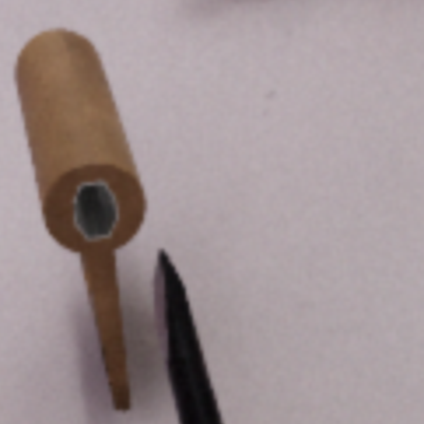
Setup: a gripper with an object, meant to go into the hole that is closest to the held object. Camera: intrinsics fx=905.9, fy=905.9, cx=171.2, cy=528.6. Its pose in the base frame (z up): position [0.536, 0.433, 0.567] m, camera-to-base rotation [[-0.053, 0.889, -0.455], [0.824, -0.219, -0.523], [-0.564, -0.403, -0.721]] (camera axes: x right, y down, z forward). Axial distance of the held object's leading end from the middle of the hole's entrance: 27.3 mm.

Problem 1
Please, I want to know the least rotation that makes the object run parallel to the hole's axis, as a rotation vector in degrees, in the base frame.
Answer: [-1, 4, 0]
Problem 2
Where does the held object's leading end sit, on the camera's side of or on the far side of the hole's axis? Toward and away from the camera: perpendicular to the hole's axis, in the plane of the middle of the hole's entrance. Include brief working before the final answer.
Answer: Leading end at (158, 266), hole at (95, 211)
Gap along the axis ≈ 27.3 mm
Pushed straight in, it lands at (122, 153)
Its miss has a component of 47.8 px towards the camera
Scale that way ≈ 6.01 px/mm
Offset = 47.8 / 6.01 = 8.0 mm
Final answer: Camera's side
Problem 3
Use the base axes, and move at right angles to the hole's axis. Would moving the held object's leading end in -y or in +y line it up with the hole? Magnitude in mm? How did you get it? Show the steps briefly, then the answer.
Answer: Move right ≈ -6.4 mm, along [-0.28, 0.87, -0.40]
Move away from the camera ≈ 7.9 mm, along [0.12, -0.38, -0.92]
y: -6.4 × 0.87 + 7.9 × -0.38 = -8.6 mm
Final answer: -y, 8.6 mm
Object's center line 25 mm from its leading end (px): (192, 391)
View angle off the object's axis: 34 degrees
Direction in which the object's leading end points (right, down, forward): [-0.16, -0.74, 0.65]
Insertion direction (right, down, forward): [-0.20, -0.78, 0.59]
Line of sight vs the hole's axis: 34 degrees
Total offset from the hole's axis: 10.2 mm
